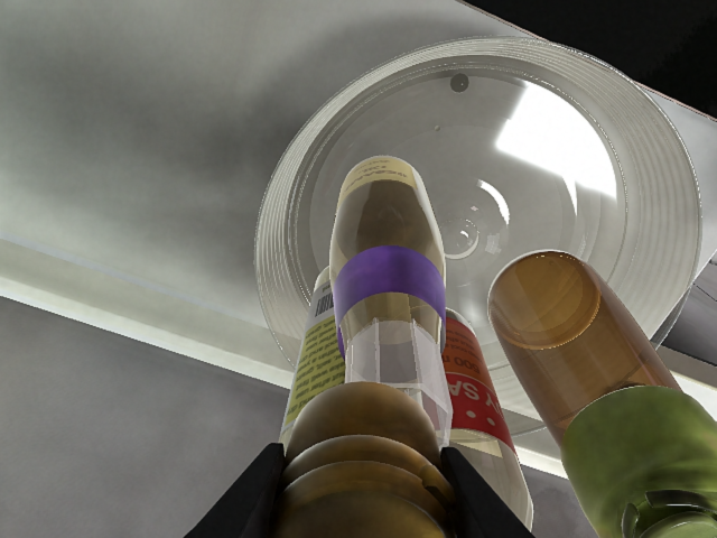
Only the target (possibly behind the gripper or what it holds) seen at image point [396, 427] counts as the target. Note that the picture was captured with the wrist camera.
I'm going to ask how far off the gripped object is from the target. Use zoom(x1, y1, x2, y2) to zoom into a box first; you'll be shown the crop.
zoom(150, 228, 460, 538)
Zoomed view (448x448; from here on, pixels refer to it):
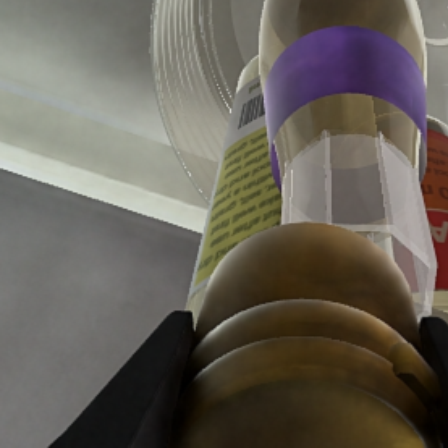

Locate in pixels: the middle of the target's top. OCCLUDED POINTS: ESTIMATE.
(355, 287)

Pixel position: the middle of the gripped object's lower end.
(308, 312)

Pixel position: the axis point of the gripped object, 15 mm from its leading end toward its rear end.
(306, 379)

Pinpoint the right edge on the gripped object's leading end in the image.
(413, 312)

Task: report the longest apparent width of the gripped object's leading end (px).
210

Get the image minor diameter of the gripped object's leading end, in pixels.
179

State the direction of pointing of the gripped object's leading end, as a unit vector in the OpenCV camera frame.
[0.03, -0.29, 0.96]

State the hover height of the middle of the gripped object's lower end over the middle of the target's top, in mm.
6.7

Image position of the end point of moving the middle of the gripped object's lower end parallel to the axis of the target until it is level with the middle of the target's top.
(308, 283)

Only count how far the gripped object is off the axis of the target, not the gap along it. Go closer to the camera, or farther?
Farther.

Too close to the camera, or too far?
Too close.

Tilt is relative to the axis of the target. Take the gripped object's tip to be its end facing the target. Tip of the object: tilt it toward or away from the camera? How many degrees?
Toward, 8.2°

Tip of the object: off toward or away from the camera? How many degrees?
Away, 8.2°

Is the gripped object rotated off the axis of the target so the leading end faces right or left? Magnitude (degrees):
0.1 deg left

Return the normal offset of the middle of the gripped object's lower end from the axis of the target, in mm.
8.0
